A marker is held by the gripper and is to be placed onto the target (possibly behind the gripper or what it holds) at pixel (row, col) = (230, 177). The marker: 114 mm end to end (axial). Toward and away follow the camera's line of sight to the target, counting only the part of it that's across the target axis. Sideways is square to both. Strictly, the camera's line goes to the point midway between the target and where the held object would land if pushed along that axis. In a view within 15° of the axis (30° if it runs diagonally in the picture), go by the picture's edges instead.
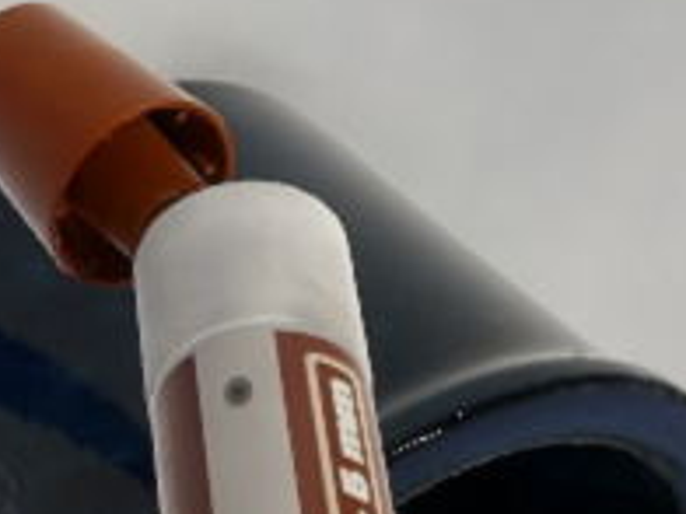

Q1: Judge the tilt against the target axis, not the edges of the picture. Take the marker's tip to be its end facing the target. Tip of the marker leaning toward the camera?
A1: No

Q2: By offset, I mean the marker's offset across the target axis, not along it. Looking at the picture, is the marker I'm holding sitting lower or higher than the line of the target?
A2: higher

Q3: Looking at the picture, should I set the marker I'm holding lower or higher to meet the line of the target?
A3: lower

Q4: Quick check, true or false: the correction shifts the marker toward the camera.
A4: True

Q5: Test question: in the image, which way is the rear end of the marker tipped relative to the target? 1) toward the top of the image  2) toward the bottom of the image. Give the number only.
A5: 2

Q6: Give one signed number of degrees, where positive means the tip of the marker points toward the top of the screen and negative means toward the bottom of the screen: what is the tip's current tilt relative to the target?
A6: 25
